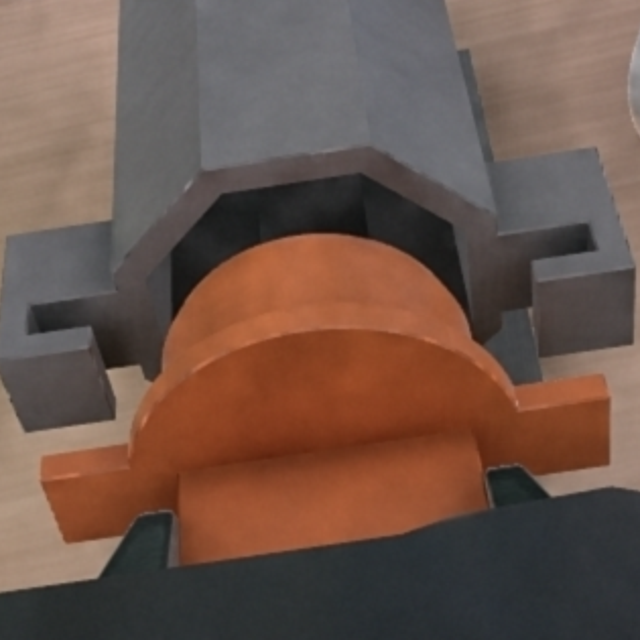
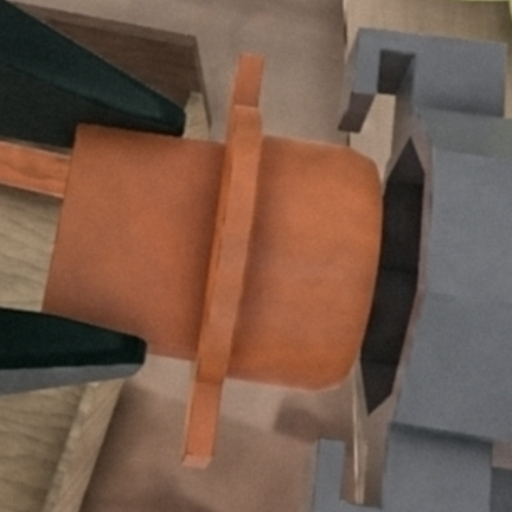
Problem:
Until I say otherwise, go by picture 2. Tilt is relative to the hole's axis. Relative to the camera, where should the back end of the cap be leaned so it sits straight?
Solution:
Away from the camera
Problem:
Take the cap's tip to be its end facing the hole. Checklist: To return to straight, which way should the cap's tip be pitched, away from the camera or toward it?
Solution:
The tip should be pitched 2.3° toward the camera.
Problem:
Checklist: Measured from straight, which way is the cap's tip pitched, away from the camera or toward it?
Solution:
The tip is pitched 2.3° away from the camera.
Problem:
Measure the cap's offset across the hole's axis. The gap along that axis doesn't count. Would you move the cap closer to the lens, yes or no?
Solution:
Yes
